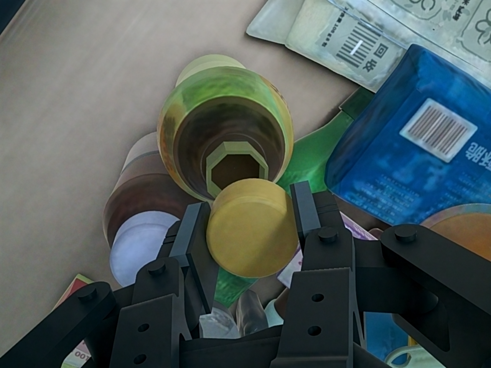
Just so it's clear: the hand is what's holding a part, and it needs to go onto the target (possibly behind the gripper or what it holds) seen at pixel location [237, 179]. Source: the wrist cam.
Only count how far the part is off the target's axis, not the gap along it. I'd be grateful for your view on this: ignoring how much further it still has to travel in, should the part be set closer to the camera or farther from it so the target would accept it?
closer
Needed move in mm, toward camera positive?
7.7 mm
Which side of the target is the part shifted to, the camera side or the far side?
The far side, 7.7 mm.
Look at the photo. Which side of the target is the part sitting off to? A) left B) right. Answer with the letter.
B
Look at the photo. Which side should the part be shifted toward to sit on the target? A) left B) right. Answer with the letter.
A
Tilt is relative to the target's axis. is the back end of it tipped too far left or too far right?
left
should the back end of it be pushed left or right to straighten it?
right
